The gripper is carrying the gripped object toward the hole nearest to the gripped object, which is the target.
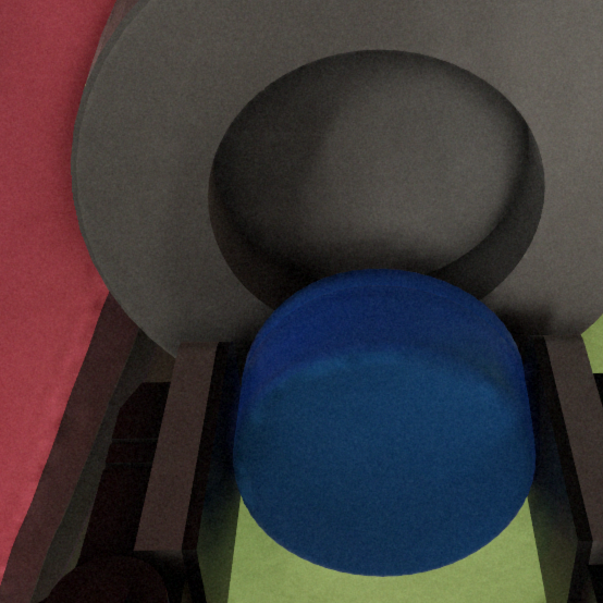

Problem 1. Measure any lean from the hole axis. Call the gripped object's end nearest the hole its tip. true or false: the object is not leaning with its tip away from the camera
false

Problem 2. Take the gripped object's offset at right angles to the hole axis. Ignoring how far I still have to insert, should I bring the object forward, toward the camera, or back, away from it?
I should bring it forward.

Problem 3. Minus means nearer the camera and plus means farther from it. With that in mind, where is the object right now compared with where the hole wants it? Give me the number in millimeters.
+28.6 mm

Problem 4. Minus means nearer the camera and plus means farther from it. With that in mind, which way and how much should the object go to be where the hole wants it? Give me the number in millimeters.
-28.6 mm

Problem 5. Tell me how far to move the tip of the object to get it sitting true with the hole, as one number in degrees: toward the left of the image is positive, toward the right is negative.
3.0°

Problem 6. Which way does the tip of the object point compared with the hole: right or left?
Right
